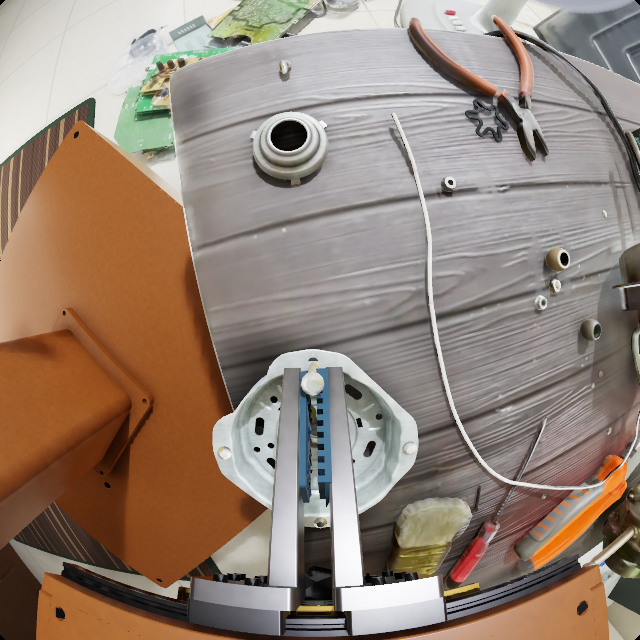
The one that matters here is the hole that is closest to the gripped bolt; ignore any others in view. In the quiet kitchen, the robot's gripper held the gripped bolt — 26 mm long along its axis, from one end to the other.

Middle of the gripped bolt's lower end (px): (314, 366)
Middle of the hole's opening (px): (313, 362)
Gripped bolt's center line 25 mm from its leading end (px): (312, 384)
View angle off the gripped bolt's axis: 13°
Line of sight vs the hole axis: 14°
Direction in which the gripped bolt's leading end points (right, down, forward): [0.00, -0.08, 1.00]
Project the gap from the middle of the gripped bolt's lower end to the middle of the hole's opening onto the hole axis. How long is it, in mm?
Can't tell exactly from nearly end-on: roughly 3 to 17 mm. A look from the side would help.
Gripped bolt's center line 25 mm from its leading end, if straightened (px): (313, 386)
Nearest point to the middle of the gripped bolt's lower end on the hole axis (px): (312, 370)
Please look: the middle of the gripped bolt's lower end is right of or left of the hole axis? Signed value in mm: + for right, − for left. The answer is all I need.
0
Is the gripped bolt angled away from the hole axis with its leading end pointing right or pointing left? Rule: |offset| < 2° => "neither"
neither
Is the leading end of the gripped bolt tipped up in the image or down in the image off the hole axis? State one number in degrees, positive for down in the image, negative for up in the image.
1
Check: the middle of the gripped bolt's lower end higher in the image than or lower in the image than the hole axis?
Higher
